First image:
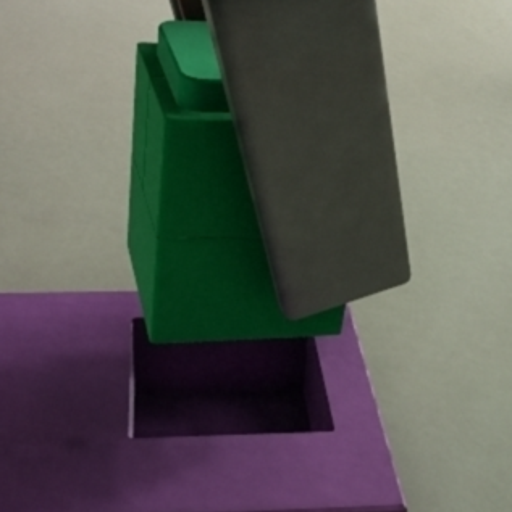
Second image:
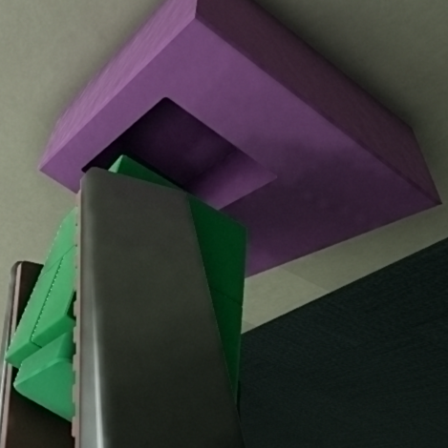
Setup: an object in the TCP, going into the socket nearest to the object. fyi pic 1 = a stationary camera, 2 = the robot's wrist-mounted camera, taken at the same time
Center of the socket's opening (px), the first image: [226, 370]
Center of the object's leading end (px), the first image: [229, 287]
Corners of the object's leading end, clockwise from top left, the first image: [126, 243], [294, 240], [342, 335], [150, 344]
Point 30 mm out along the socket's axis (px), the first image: [231, 223]
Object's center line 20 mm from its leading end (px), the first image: [240, 185]
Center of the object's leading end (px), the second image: [146, 224]
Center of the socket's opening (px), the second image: [171, 173]
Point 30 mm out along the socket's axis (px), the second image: [157, 277]
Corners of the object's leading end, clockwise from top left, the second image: [122, 153], [249, 228], [164, 280], [62, 221]
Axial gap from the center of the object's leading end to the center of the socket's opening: 13.4 mm
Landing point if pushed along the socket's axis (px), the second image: [153, 183]
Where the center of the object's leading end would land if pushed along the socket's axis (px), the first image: [227, 349]
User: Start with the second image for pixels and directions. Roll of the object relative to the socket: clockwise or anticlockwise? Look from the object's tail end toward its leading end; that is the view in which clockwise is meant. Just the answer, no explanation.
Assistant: Anticlockwise
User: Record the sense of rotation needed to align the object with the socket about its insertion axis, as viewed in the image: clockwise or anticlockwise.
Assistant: clockwise
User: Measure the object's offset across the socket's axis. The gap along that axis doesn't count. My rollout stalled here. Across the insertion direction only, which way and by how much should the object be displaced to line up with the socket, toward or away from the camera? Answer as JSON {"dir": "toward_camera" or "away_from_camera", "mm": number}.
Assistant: {"dir": "toward_camera", "mm": 4.9}
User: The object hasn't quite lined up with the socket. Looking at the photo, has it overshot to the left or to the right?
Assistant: It has overshot to the left.
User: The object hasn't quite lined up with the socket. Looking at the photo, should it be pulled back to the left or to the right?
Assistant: It should be pulled back to the right.
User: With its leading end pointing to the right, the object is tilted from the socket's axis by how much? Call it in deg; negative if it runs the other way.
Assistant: 3.8
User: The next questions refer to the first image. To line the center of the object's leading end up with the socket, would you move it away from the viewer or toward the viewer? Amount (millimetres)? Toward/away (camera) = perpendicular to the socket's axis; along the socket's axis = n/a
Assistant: Toward, 6.4 mm
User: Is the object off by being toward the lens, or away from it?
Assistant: Away from the lens, 6.4 mm.
